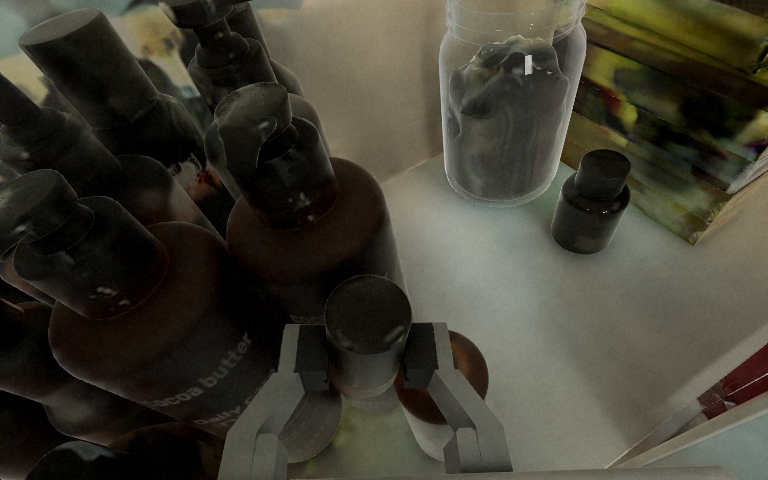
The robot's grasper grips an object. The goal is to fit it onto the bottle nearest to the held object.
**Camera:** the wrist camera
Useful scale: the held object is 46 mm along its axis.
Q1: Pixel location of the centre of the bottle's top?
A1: (438, 367)

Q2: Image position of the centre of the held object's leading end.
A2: (364, 363)

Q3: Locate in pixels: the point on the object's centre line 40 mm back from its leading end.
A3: (367, 319)

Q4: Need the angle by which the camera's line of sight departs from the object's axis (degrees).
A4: 19°

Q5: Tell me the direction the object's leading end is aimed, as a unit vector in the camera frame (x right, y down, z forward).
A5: [-0.07, 0.60, 0.79]

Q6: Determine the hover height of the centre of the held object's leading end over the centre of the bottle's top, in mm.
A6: 19.1 mm

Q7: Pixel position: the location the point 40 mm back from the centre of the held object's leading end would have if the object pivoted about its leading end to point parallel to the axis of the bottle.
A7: (338, 317)

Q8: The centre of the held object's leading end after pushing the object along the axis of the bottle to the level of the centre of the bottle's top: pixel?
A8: (373, 378)

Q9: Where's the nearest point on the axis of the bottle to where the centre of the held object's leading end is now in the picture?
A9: (435, 350)

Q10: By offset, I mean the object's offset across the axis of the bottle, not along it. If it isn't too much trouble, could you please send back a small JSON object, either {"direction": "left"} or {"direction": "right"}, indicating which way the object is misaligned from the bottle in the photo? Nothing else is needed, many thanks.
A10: {"direction": "left"}

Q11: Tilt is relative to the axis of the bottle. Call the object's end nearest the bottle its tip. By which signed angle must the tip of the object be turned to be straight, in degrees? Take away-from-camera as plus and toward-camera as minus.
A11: -5°

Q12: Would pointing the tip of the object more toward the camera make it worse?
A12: No

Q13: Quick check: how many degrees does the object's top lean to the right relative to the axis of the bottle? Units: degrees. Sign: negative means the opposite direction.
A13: 12

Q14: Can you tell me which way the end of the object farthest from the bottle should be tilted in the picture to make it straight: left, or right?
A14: Left
